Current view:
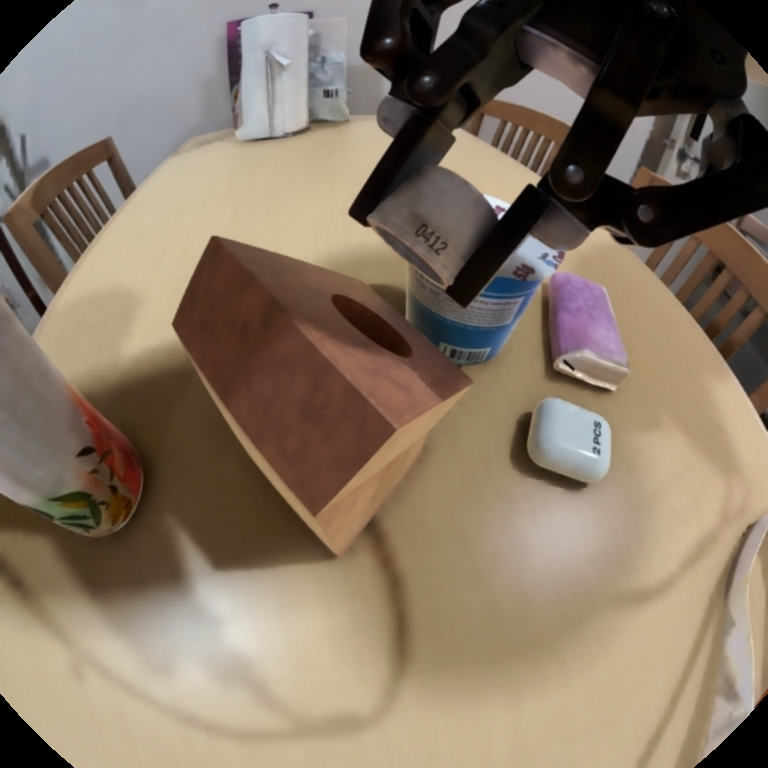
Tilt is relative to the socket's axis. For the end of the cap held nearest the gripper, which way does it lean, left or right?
right
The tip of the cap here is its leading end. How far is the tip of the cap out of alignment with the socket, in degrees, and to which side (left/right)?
3 degrees, left
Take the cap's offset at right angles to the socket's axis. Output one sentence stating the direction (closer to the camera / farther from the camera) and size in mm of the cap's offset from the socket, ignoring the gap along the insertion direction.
The cap is 10.0 mm closer to the camera.
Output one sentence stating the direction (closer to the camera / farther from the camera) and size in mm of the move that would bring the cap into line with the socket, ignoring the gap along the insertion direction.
Move it 10.0 mm farther from the camera.
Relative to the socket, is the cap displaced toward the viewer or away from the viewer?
Toward the viewer
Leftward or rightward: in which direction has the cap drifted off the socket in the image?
Leftward
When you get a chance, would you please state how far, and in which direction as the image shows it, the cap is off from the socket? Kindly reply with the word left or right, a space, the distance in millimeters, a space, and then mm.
left 4.0 mm
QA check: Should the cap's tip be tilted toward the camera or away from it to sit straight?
The tip should be tilted 9° away from the camera.
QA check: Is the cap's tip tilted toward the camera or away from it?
The tip is tilted 9° toward the camera.
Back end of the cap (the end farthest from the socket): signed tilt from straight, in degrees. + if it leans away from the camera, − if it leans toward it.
9°
